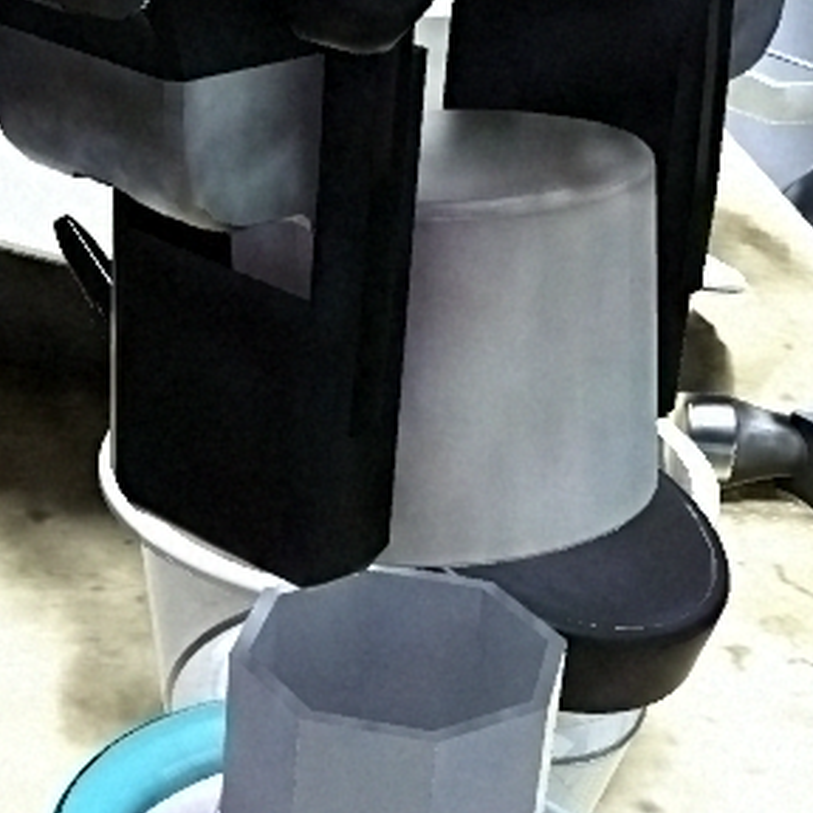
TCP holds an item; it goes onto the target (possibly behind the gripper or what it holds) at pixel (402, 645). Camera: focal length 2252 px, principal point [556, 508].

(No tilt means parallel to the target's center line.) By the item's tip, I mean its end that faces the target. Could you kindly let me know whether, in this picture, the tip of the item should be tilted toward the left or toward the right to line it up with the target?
The tip should be tilted toward the left.
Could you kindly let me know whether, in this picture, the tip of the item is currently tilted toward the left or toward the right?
The tip is tilted toward the right.
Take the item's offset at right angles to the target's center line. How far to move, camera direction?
1.0 mm away from the camera.
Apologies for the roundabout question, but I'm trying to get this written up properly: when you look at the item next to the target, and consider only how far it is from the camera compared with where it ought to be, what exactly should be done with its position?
Move it farther from the camera
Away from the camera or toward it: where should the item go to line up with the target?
Away from it
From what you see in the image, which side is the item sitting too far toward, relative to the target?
The right
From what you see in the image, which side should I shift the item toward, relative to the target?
The left
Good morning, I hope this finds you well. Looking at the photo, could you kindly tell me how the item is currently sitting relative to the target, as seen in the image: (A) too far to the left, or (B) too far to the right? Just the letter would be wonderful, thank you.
B
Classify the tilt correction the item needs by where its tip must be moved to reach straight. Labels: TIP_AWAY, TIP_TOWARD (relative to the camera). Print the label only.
TIP_AWAY
